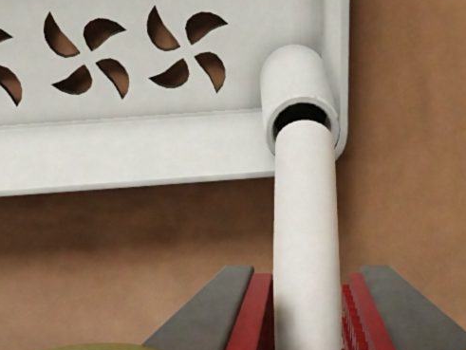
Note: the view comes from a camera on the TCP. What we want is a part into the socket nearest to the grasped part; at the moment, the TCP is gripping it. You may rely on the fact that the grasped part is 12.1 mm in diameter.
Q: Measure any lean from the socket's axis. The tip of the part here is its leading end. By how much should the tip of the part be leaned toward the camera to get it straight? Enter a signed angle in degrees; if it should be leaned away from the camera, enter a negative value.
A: -11°
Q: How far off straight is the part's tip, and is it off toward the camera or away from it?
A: 11°, toward the camera
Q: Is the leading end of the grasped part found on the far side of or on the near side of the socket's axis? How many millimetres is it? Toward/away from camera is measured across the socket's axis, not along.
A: 1 mm to the far side
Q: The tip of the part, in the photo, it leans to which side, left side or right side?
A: right
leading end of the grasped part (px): [304, 144]
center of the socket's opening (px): [302, 132]
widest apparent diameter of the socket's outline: 59 px
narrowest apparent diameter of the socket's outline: 55 px
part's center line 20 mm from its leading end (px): [305, 214]
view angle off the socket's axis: 28 degrees
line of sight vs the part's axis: 40 degrees
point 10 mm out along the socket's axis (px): [306, 157]
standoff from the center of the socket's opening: 4 mm
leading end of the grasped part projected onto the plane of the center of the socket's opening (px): [303, 134]
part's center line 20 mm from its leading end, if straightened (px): [313, 198]
